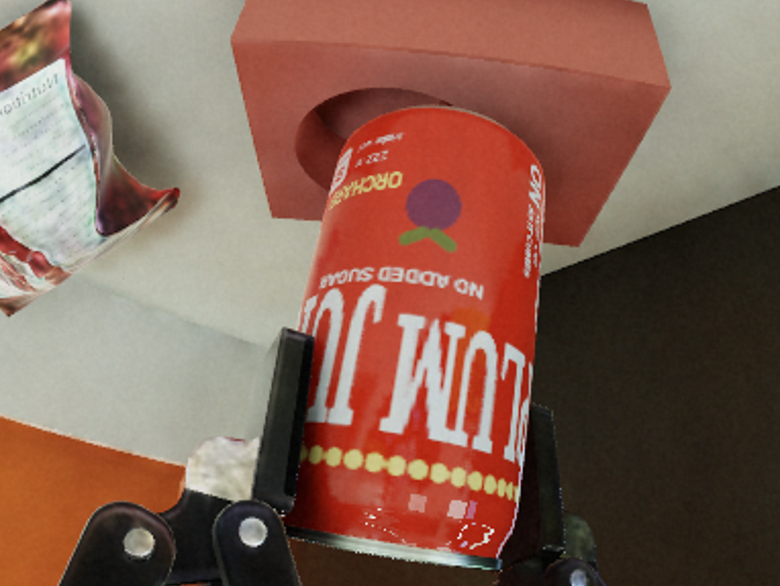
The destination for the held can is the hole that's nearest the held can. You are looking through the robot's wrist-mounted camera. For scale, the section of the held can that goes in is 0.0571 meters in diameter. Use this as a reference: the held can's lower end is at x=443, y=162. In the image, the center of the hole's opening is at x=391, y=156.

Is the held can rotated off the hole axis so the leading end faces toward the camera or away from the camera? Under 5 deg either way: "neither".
neither
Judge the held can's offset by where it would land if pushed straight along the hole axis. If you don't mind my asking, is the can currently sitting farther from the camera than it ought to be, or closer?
closer
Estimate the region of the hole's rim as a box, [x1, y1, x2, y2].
[295, 87, 489, 210]
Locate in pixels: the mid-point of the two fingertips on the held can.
x=410, y=375
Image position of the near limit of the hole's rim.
x=393, y=87
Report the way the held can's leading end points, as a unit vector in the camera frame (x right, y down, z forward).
[0.15, -0.91, 0.39]
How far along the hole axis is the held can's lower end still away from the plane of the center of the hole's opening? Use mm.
7 mm
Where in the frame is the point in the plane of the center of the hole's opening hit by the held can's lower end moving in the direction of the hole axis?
x=444, y=142
